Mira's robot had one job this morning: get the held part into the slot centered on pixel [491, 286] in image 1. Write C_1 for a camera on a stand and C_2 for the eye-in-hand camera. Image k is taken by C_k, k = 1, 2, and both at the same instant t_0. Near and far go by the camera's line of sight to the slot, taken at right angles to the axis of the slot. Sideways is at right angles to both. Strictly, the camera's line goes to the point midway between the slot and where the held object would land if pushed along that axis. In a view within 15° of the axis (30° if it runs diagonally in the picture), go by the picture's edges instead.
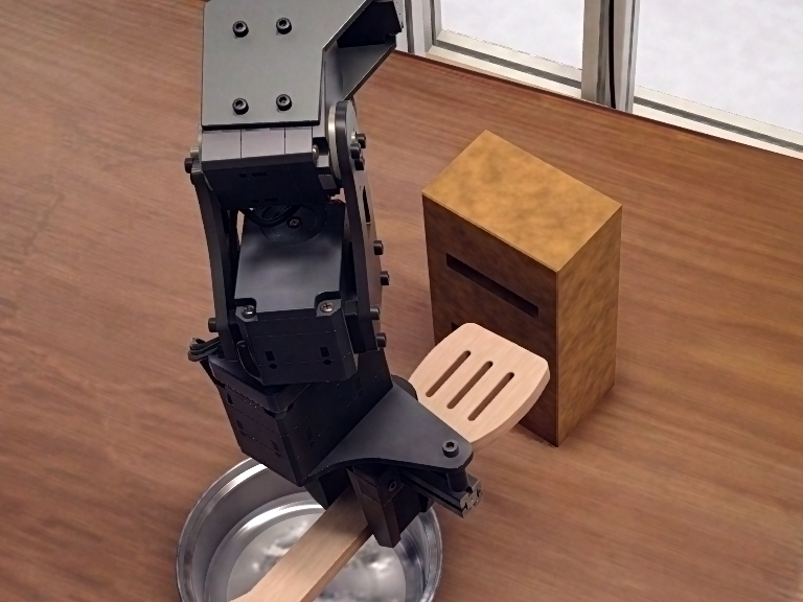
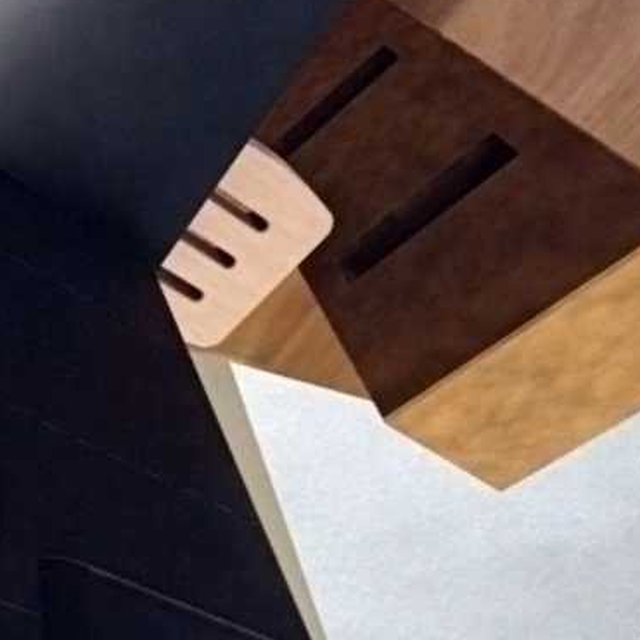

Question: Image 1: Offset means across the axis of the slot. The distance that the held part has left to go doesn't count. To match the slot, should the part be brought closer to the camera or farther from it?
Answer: Farther
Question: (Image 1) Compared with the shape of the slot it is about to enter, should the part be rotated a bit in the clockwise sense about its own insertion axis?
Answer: Yes
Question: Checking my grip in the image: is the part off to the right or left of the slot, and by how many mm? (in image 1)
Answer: Right, 20.4 mm
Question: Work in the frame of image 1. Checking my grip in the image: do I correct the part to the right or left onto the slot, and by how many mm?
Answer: Left, 20.4 mm
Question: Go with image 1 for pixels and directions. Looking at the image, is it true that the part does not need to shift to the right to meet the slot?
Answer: Yes
